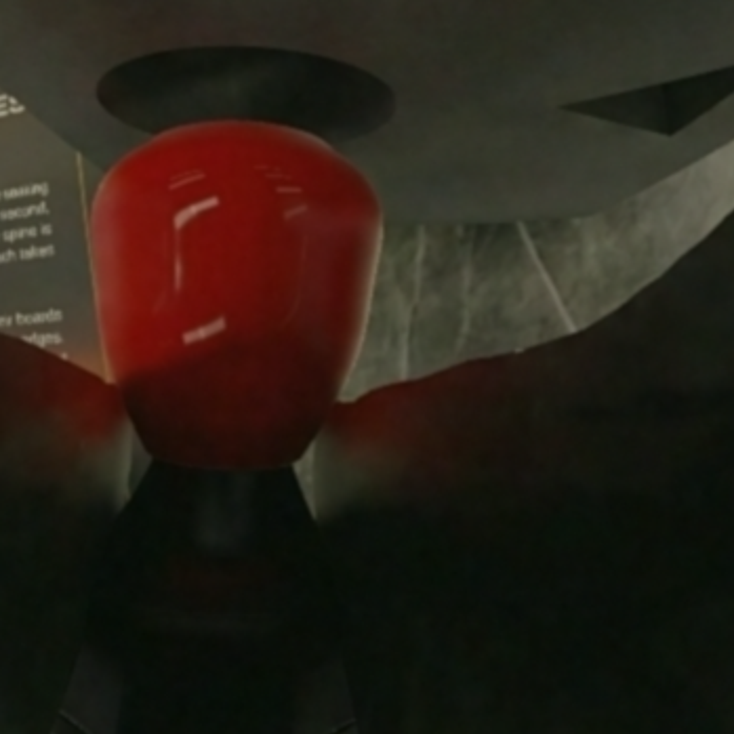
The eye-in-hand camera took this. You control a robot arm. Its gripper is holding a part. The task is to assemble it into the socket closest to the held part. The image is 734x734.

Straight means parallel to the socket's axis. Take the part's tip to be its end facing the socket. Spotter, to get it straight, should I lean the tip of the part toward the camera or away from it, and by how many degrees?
Toward the camera, 5°

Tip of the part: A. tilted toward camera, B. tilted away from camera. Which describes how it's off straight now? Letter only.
B

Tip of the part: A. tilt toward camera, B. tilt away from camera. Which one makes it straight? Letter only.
A

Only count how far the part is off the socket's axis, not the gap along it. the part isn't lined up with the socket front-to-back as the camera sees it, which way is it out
back, away from the camera

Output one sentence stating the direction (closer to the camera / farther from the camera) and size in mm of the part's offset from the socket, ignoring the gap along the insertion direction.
The part is 2.9 mm farther from the camera.

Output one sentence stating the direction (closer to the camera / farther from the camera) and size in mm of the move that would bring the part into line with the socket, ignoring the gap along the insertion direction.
Move it 2.9 mm closer to the camera.
